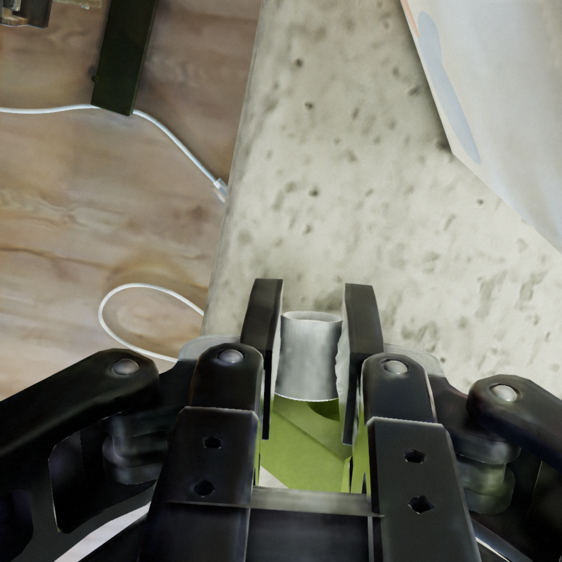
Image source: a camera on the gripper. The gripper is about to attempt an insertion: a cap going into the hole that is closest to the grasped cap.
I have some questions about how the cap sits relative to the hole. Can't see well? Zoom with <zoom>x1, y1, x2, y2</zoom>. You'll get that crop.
<zoom>160, 242, 480, 562</zoom>
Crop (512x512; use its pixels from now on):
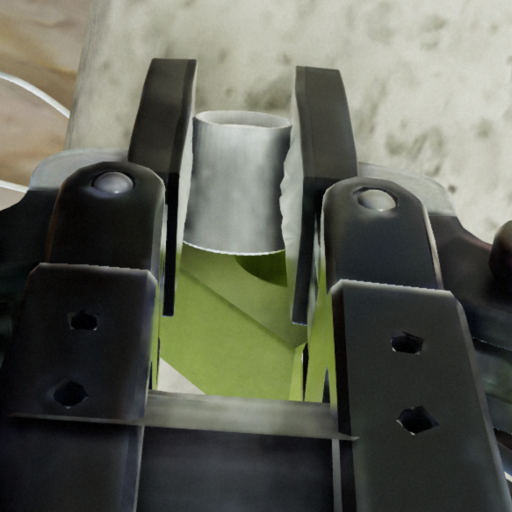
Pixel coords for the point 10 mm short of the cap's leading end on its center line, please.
(239, 172)
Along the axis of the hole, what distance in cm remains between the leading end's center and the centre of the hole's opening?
0.79 cm
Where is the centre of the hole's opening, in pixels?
(295, 253)
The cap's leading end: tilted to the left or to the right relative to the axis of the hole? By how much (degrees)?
3° right
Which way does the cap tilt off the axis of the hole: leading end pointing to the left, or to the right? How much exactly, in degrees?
3° right
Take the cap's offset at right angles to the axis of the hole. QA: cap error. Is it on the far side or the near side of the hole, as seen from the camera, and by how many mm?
Near side, 10.8 mm
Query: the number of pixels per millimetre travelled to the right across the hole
6.3
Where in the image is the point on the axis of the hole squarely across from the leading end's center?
(300, 210)
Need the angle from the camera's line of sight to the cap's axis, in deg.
74
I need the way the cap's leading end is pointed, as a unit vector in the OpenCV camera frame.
[-0.06, 0.99, 0.12]
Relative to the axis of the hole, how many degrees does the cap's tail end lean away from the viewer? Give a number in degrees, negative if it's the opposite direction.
15
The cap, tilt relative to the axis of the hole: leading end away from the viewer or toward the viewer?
toward
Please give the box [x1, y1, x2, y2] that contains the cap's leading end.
[173, 221, 296, 256]
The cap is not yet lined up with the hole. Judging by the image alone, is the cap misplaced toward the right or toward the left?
Toward the left
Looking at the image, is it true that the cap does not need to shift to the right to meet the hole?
No
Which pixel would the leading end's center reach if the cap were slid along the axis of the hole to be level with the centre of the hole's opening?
(230, 283)
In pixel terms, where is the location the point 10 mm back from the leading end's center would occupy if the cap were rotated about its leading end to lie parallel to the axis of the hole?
(241, 178)
